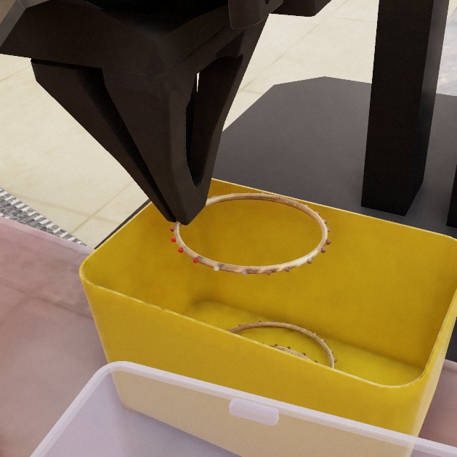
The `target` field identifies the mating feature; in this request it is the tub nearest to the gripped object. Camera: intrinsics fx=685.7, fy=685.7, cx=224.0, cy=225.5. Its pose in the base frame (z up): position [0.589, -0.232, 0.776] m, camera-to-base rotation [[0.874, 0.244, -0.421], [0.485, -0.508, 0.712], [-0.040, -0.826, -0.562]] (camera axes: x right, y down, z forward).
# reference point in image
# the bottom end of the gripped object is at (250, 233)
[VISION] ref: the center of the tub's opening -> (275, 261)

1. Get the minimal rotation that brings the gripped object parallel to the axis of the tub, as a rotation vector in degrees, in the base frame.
[5, 0, 0]
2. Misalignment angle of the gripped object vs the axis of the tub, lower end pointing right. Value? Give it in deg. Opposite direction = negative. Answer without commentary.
-2
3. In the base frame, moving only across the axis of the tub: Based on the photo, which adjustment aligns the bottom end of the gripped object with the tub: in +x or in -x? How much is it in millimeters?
+x, 10.3 mm
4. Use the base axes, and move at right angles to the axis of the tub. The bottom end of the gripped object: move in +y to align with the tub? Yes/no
no
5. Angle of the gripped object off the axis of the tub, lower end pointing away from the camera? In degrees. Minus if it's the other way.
-5
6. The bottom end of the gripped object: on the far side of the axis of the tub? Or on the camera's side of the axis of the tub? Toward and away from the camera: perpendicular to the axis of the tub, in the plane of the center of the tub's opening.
far side
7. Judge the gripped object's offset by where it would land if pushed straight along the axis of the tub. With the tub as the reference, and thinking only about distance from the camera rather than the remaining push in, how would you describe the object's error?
Further from the camera than the target
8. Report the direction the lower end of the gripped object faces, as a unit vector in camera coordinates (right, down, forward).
[0.00, 0.87, 0.49]
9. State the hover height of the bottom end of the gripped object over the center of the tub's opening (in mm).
8.6 mm
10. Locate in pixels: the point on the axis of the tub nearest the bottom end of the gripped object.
(275, 241)
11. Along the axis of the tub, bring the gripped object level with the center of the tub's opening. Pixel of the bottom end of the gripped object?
(250, 252)
